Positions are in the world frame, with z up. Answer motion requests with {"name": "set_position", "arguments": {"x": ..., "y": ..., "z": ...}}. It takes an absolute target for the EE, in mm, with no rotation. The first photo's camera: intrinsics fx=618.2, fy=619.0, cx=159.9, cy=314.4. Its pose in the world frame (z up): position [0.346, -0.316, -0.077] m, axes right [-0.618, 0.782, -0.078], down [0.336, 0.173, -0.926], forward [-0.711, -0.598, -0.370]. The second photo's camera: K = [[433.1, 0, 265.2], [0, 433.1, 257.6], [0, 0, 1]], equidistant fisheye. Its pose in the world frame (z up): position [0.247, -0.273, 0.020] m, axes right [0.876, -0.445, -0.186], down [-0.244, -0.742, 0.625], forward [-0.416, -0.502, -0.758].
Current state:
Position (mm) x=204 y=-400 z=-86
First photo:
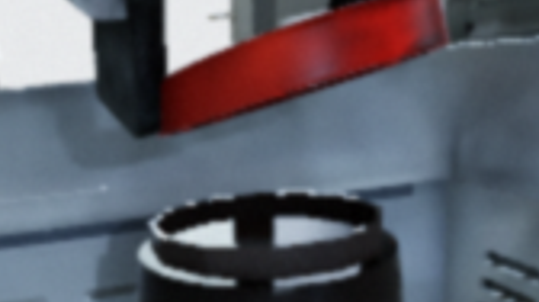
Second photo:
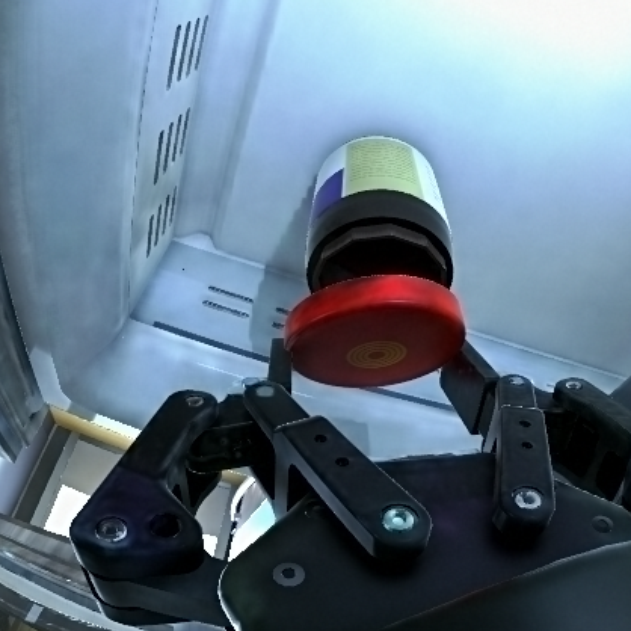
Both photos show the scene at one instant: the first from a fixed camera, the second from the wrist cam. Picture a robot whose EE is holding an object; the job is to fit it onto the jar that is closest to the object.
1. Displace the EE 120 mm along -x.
{"name": "set_position", "arguments": {"x": 84, "y": -400, "z": -86}}
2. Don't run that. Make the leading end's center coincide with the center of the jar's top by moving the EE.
{"name": "set_position", "arguments": {"x": 204, "y": -408, "z": -114}}
